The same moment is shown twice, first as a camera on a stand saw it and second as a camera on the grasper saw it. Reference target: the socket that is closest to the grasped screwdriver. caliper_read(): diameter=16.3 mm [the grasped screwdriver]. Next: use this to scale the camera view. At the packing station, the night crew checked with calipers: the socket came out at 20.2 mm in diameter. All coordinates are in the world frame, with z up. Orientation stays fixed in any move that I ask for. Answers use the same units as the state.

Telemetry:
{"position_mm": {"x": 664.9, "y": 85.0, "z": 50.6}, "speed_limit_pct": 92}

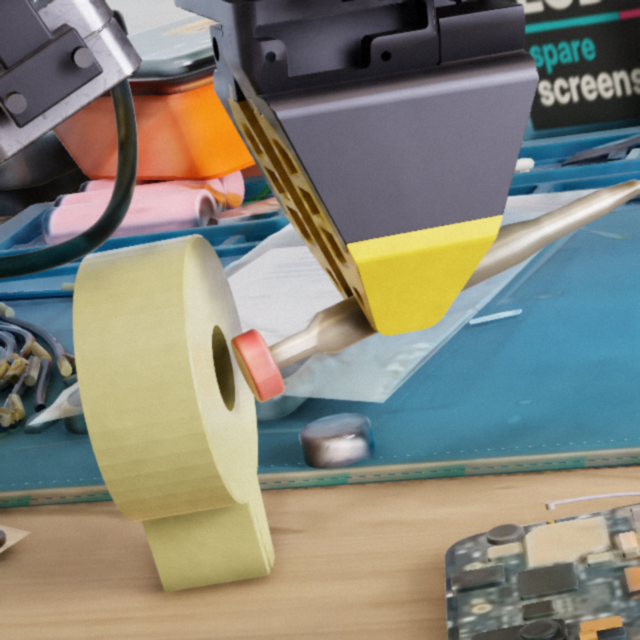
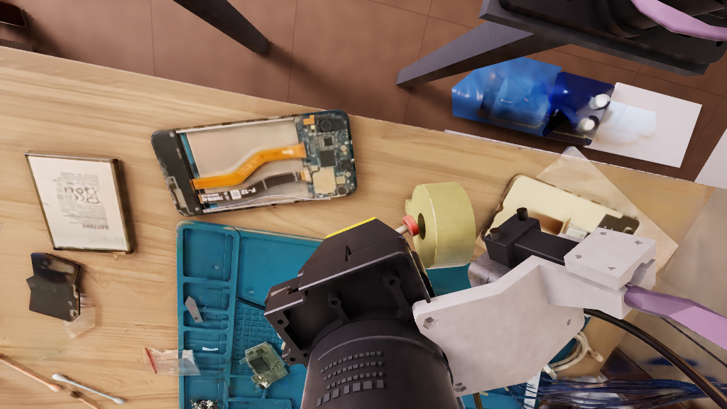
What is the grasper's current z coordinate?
50.6 mm
